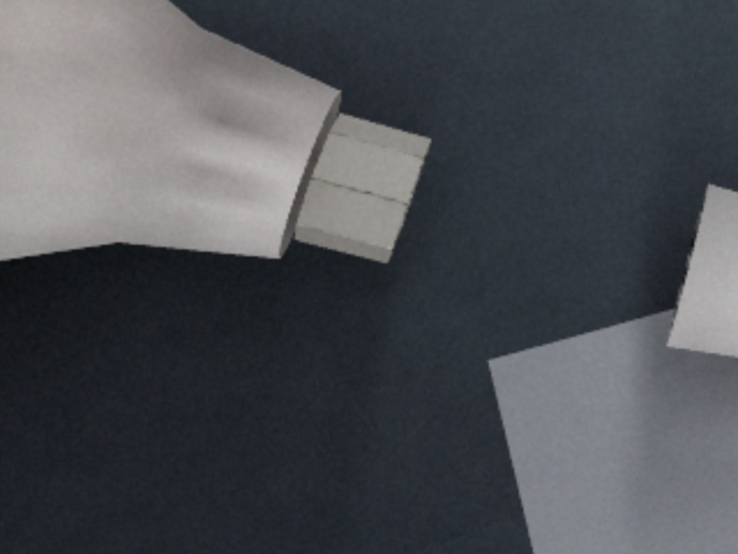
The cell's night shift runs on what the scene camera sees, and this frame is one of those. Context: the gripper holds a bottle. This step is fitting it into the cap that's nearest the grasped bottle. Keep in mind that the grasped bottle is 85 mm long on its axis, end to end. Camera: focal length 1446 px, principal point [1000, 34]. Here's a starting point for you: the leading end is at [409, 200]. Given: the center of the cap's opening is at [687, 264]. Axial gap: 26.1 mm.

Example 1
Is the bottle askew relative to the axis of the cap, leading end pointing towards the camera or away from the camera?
away
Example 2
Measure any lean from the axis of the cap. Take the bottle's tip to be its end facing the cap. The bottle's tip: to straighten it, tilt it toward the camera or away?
Toward, by 8°.
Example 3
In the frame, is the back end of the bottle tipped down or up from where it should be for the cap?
up
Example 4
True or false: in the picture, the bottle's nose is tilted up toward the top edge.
False
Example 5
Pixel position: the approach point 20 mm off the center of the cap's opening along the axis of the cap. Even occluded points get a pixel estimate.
[475, 217]
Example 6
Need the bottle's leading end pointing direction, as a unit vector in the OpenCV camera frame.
[0.90, 0.31, 0.31]
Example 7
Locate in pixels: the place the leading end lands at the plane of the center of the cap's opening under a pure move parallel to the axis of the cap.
[688, 262]
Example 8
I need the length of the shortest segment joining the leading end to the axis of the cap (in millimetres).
0.2
